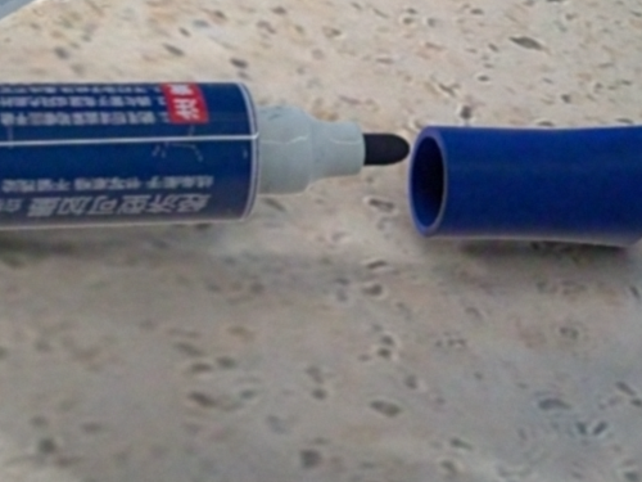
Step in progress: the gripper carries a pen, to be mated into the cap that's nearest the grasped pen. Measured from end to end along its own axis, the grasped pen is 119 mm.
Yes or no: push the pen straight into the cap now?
No. Swing the pen's rear end 2° toward the top of the picture, pivoting on its leading end. Move the pen 4.4 mm toward the bottom of the picture and 2.5 mm further from the camera. Then slide it straight in.
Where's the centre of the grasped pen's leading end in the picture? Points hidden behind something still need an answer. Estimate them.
(410, 148)
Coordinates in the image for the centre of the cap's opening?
(427, 181)
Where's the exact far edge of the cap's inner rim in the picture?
(411, 180)
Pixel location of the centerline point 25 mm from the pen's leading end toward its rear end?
(232, 151)
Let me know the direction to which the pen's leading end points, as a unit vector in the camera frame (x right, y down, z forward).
[0.96, -0.02, 0.29]
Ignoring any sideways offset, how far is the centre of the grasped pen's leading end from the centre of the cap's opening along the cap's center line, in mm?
3.6 mm
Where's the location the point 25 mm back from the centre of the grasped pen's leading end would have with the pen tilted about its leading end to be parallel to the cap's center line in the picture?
(233, 144)
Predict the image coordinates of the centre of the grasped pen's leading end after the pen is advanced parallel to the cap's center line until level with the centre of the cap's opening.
(434, 149)
